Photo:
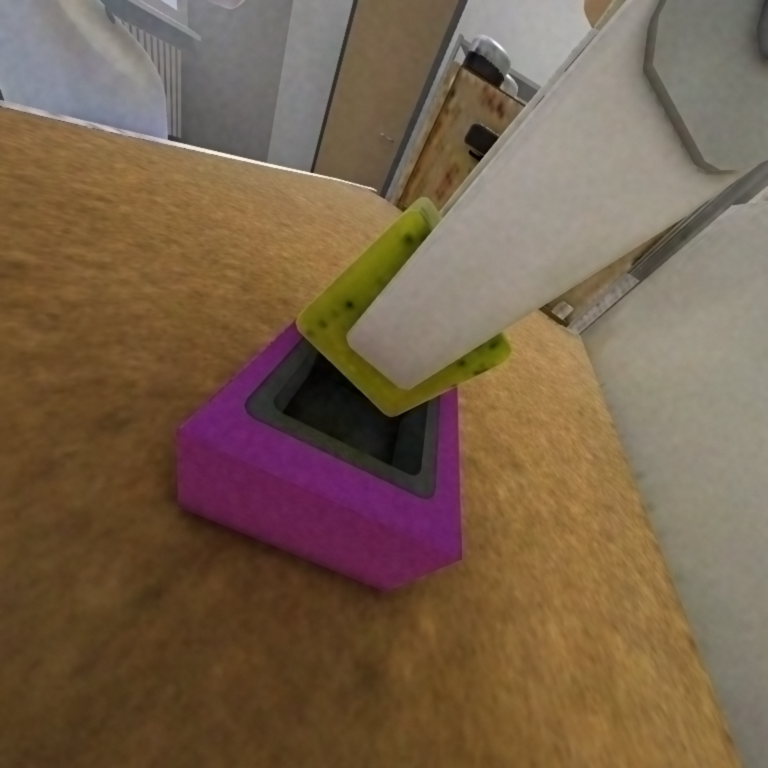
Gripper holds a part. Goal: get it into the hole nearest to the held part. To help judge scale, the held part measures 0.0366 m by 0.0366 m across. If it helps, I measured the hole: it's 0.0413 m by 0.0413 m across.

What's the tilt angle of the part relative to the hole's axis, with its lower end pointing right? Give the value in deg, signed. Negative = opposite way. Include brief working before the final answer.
Lower end at (360, 344)
10 mm back along its center line: (384, 326)
If it were straight, that would be at (373, 318)
The difference has a component of 13.1 px right
At about 3.54 px/mm, that's 13.1 / 3.54 = 3.7 mm
Its rear end leans asin(3.7 / 10) = 22° that way, so its lower end points left
=> -22
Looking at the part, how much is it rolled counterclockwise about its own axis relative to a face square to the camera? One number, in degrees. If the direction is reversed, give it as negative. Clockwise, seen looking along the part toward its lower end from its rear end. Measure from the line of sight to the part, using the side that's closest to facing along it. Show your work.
Across its lower end, its midline runs from (316, 299) to (397, 383)
Square to the camera, that would run from (323, 295) to (393, 391)
So it's rolled about 15° counterclockwise
=> +15
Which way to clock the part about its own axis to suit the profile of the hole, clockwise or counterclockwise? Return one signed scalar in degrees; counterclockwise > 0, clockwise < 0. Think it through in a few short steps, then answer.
Across its lower end, its midline runs from (316, 299) to (397, 383)
Matched to the hole, that would run from (317, 298) to (396, 384)
So it's rolled about 1° counterclockwise
=> -1
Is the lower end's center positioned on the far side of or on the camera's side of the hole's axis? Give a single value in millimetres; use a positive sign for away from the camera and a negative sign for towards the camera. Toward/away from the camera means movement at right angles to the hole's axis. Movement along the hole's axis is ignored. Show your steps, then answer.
Lower end at (360, 344), hole at (367, 391)
Gap along the axis ≈ 7.7 mm
Pushed straight in, it lands at (350, 362)
Its miss has a component of 16.8 px away from the camera
Scale that way ≈ 2.03 px/mm
Offset = 16.8 / 2.03 = 8.3 mm
=> +8.3
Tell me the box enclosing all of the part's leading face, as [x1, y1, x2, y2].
[288, 279, 403, 422]
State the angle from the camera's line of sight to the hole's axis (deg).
49 degrees
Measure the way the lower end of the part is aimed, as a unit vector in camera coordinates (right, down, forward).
[-0.74, 0.44, 0.50]
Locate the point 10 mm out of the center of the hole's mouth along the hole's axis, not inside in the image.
(382, 369)
